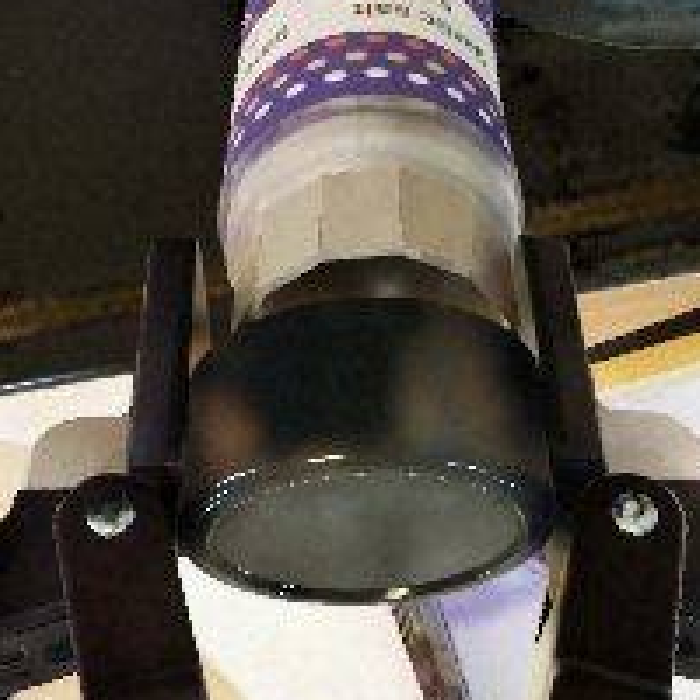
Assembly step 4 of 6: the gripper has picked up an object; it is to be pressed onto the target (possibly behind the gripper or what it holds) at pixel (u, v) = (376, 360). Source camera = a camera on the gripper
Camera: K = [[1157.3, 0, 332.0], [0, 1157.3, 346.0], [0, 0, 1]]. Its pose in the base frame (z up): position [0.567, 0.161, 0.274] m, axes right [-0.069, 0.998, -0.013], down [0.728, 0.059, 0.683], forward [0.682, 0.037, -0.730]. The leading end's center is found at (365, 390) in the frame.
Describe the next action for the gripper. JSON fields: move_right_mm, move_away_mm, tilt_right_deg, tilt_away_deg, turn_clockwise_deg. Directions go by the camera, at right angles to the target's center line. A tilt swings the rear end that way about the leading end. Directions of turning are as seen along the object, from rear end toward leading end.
{"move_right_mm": 1.5, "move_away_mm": 2.3, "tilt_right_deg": 0, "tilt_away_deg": -14, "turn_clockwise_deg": 0}
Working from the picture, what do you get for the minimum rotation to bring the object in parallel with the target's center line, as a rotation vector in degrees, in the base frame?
[2, -14, 0]
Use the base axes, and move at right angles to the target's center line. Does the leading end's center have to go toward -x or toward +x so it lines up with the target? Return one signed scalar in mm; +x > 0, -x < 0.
2.1
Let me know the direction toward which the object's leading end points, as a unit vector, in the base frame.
[-0.25, -0.03, -0.97]
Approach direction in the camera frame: [0.01, -0.68, 0.73]
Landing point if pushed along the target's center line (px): (365, 348)
